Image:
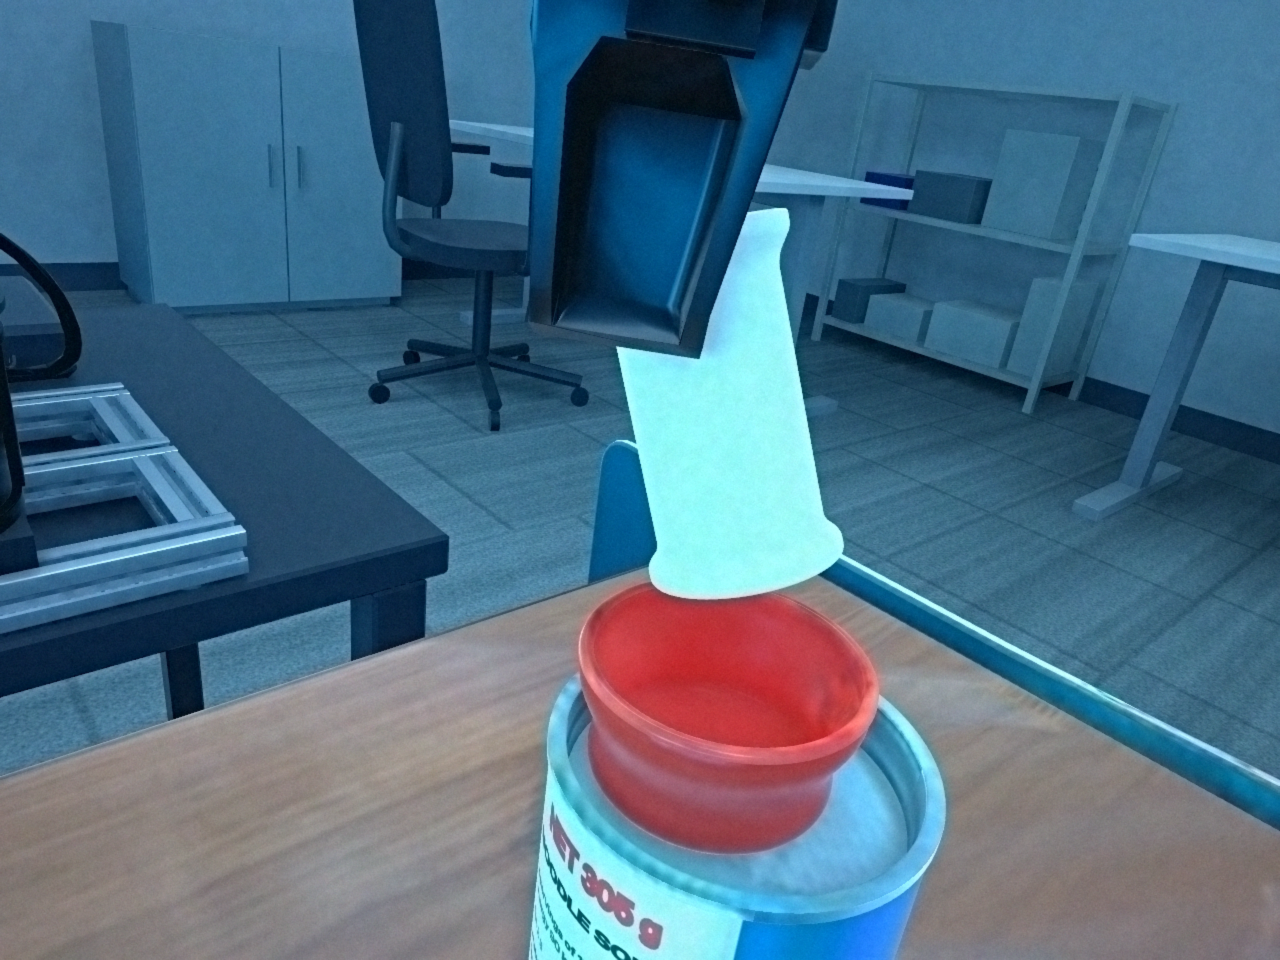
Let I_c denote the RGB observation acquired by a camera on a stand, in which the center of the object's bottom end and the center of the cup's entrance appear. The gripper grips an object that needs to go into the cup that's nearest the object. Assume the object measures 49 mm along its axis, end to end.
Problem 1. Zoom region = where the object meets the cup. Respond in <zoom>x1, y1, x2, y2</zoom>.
<zoom>370, 260, 1040, 930</zoom>
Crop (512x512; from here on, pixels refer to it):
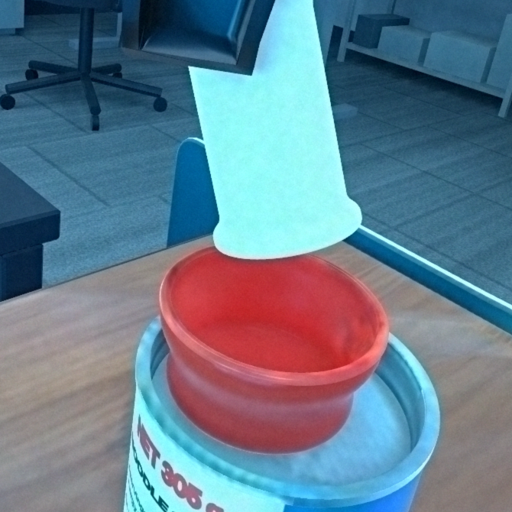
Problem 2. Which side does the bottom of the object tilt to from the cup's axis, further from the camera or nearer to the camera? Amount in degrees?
7° nearer
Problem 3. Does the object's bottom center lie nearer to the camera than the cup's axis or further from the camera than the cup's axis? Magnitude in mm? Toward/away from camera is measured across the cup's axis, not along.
0.1 mm further
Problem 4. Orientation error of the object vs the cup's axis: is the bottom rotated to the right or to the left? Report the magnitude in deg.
21° right
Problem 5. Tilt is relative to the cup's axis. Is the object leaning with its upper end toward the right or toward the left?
Its upper end is leaning toward the left.
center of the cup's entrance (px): (274, 299)
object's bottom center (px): (287, 230)
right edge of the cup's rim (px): (378, 322)
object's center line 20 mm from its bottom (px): (268, 133)
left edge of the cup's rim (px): (173, 277)
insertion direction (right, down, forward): [-0.12, 0.91, 0.40]
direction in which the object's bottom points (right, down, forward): [0.21, 0.96, 0.21]
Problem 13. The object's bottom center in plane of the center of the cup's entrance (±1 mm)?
no
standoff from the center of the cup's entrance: 16.3 mm
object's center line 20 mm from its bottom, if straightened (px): (305, 137)
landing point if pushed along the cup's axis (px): (274, 299)
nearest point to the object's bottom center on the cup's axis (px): (287, 231)
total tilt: 22°
